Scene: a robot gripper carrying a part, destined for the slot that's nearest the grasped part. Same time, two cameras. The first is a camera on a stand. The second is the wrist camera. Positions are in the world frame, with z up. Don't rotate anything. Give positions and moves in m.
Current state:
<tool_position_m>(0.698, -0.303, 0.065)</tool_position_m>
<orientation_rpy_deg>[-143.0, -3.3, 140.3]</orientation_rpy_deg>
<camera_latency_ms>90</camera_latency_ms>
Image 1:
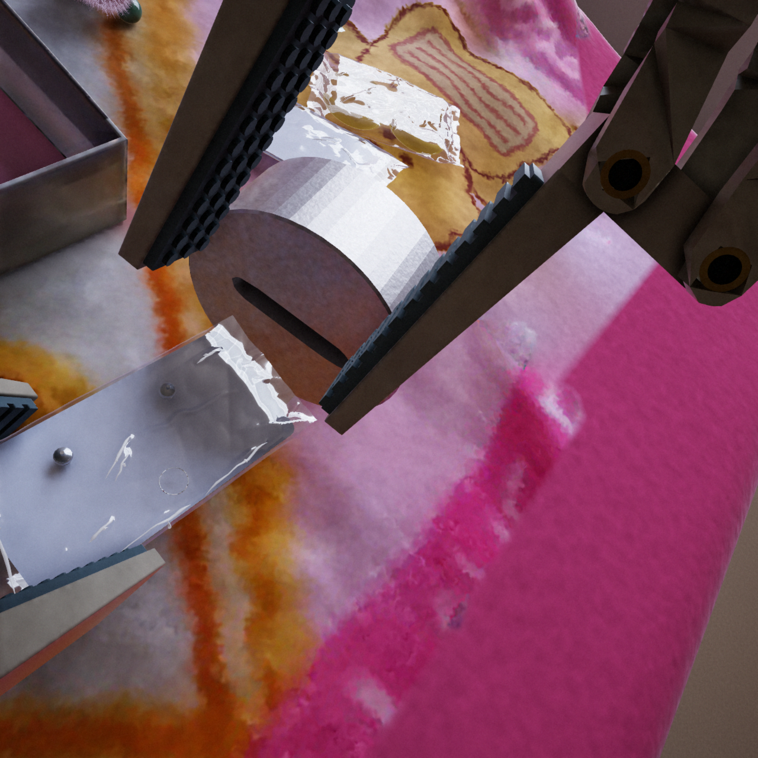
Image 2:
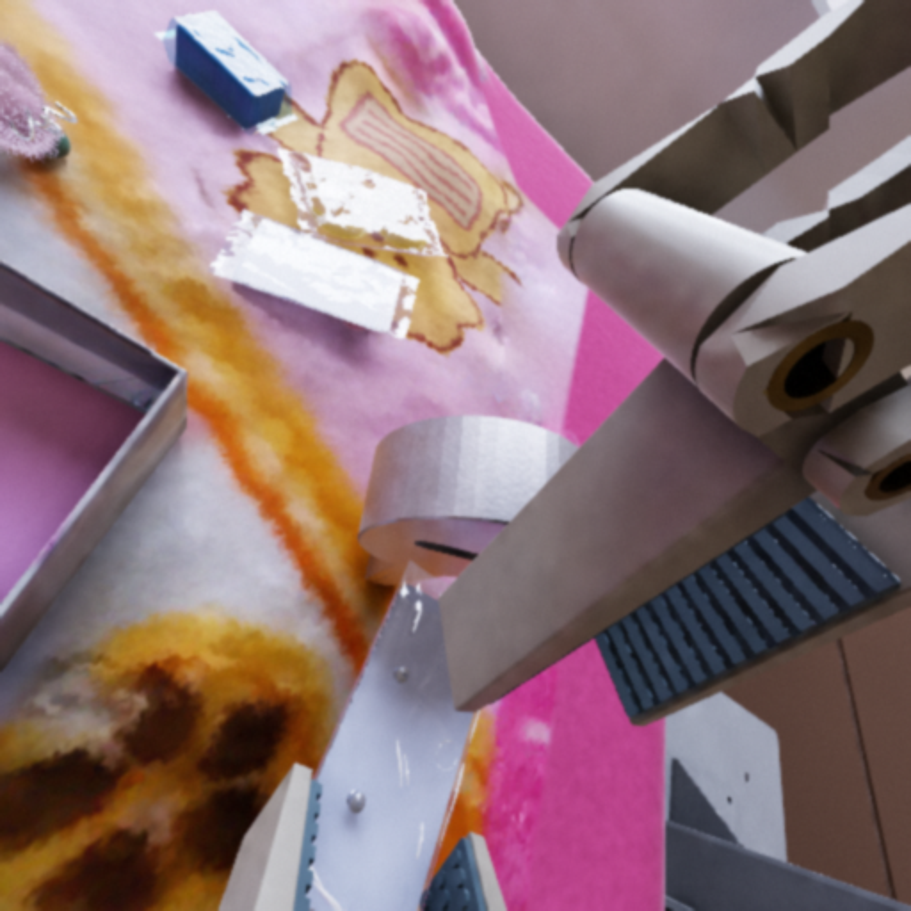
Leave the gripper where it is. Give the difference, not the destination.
(0.000, 0.000, 0.000)
